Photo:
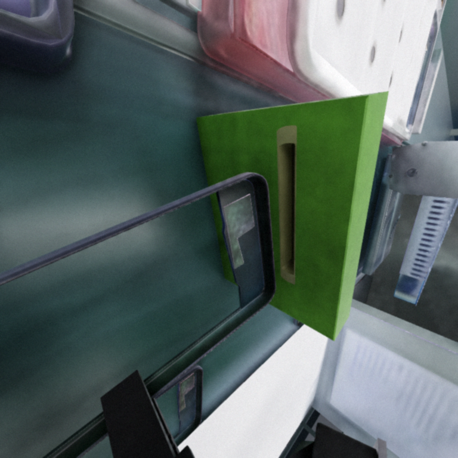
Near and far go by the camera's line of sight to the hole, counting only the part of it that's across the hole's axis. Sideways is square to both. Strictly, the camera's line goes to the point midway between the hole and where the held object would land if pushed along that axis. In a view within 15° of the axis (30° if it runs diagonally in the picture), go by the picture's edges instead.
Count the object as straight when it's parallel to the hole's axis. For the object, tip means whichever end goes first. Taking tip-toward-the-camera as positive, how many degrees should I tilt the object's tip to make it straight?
-8.6 degrees

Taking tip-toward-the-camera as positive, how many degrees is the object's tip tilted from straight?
8.6 degrees

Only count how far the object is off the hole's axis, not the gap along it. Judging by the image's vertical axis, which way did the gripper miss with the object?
Down

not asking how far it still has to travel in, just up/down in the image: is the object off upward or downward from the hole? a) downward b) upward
a

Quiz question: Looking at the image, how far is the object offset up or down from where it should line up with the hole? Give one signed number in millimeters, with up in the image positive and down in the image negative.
-4.0 mm

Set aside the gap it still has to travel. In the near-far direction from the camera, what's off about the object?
It's too far from the camera.

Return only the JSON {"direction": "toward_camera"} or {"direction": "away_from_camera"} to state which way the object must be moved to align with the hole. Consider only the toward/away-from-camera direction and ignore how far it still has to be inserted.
{"direction": "toward_camera"}

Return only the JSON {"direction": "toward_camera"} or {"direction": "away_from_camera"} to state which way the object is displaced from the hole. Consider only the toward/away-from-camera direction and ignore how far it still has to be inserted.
{"direction": "away_from_camera"}
